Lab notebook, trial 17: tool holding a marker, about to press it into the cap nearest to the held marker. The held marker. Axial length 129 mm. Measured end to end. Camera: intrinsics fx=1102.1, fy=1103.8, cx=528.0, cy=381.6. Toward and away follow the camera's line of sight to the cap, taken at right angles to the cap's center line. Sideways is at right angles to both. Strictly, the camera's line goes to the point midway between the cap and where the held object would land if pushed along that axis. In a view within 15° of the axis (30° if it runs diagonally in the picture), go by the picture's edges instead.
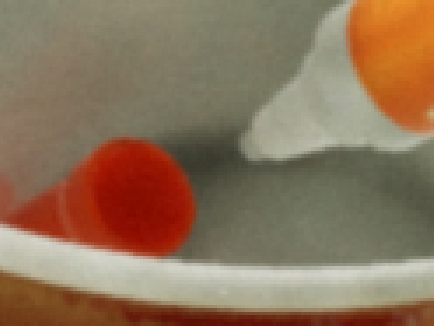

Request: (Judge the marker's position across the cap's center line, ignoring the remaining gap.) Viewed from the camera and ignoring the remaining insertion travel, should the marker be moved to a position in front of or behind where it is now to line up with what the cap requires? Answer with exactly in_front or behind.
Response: in_front
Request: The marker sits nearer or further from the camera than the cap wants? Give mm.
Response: Further, 9 mm.
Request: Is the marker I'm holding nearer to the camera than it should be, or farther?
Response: It's farther than it should be.
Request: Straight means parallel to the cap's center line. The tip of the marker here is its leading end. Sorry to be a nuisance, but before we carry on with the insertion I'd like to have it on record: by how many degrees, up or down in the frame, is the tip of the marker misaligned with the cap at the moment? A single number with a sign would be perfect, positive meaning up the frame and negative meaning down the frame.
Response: -3°
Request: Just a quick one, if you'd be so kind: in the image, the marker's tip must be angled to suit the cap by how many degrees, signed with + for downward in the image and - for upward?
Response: -3°
